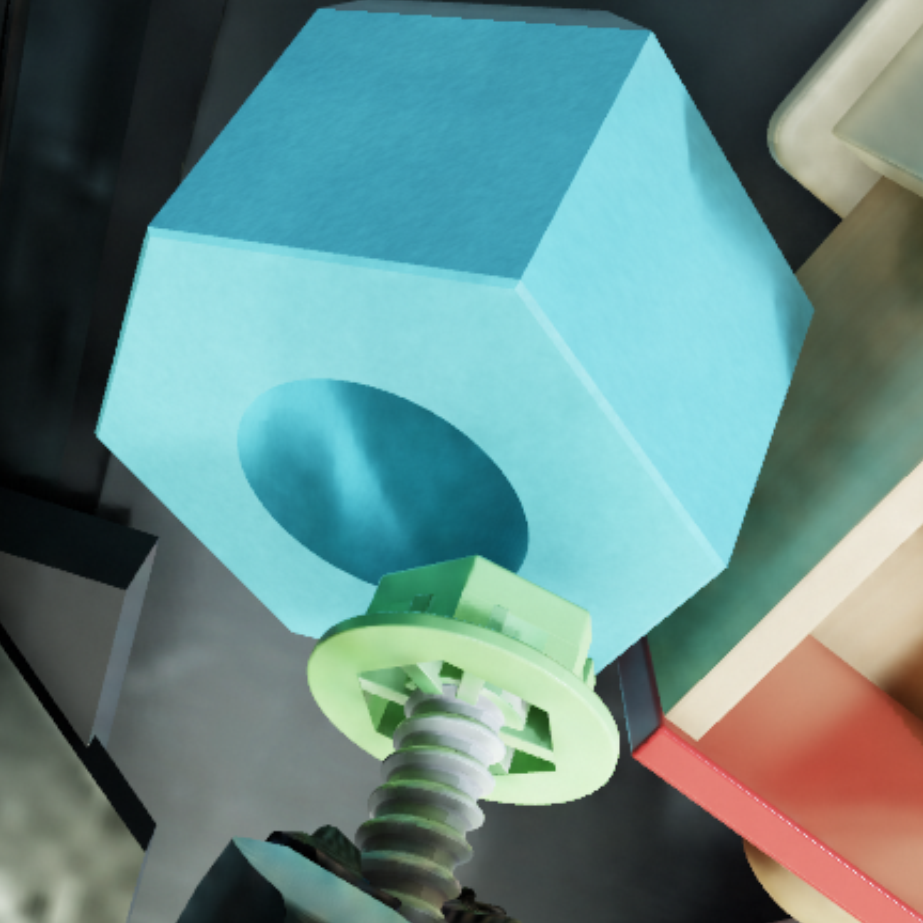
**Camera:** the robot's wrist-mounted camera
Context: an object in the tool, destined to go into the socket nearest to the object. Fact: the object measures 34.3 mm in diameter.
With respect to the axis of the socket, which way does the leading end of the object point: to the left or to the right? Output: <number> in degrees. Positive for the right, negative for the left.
-4
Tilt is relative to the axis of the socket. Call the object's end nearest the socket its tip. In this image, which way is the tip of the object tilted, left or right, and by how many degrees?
Left, 4 degrees
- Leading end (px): x=490, y=626
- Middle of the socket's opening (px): x=379, y=497
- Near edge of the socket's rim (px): x=416, y=403
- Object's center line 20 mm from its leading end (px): x=436, y=780
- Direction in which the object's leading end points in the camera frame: [0.33, -0.79, 0.53]
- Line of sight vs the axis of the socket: 55 degrees
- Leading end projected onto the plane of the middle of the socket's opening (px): x=523, y=553
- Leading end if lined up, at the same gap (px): x=341, y=567
